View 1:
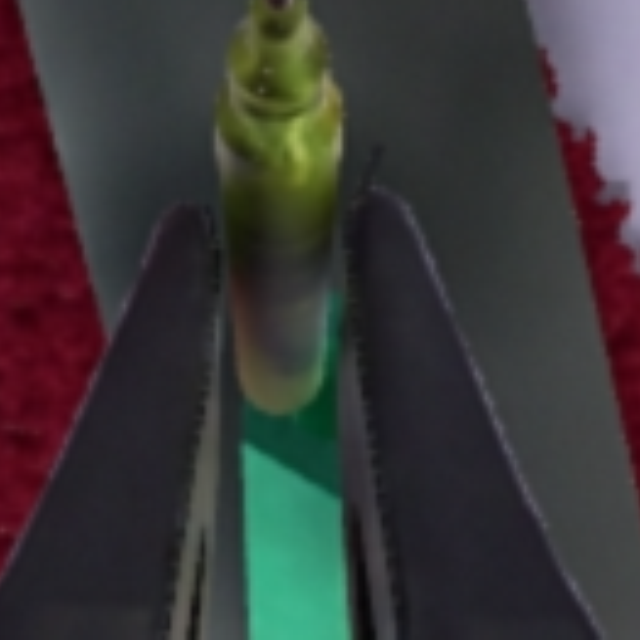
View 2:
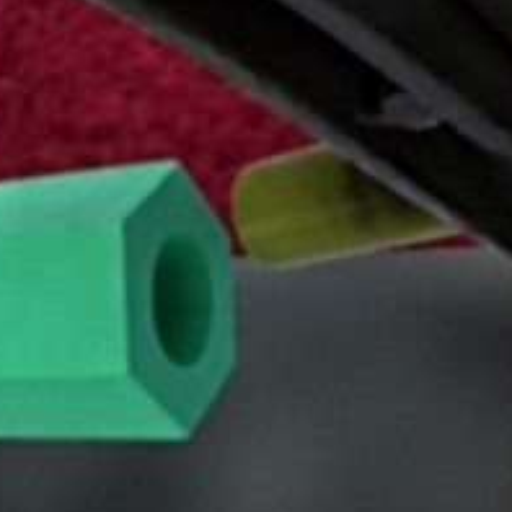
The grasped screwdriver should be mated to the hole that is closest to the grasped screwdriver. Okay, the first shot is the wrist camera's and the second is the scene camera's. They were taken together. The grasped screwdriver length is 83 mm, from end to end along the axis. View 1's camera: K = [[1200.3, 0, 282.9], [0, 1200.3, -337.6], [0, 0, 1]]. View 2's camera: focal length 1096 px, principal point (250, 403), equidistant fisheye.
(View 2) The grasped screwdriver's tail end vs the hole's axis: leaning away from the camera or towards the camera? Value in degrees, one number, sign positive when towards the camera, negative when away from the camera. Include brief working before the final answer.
If it were straight, the grasped screwdriver would be seen about 68° from end-on
It's seen about 57° from end-on
Its tail end leans 68 - 57 = 11° towards the camera, so its leading end points away from the camera
=> 11
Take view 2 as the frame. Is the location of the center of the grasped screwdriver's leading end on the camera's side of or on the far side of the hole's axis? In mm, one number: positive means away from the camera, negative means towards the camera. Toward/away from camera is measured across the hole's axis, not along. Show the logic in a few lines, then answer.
View 2: leading end at (261, 217), hole at (183, 298)
View 1: leading end at (280, 369), hole at (336, 387)
Let g be the gap along the axis, d the offset away from view 2's camera, and s the offset downward in view 2
s ≈ -5.6 mm
In view 2 it looks 6.0 mm out along the axis: 0.89 g + 0.45 d + 0.02 s = 6.0
In view 1 it looks -5.3 mm across the axis (right is positive): -0.61 d + 0.8 s = -5.3
Solving: g = 6.2 mm, d = 1.3 mm
=> 1.3
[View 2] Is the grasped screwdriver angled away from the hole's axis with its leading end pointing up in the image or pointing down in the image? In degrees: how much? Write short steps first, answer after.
Leading end at (261, 217)
10 mm back along its center line: (379, 188)
If it were straight, that would be at (392, 207)
The difference has a component of 18.5 px up in the image
At about 14.33 px/mm, that's 18.5 / 14.33 = 1.3 mm
Its tail end leans asin(1.3 / 10) = 7° that way, so its leading end points down in the image
=> 7° down
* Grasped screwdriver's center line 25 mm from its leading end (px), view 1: (279, 251)
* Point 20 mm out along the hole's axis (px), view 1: (339, 249)
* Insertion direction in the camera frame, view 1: [0.01, 0.89, 0.45]
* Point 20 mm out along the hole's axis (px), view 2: (446, 286)
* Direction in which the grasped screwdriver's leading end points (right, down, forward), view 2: [-0.80, 0.11, 0.58]
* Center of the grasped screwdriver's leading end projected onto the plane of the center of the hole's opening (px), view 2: (186, 223)
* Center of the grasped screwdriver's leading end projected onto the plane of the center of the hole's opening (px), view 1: (281, 409)
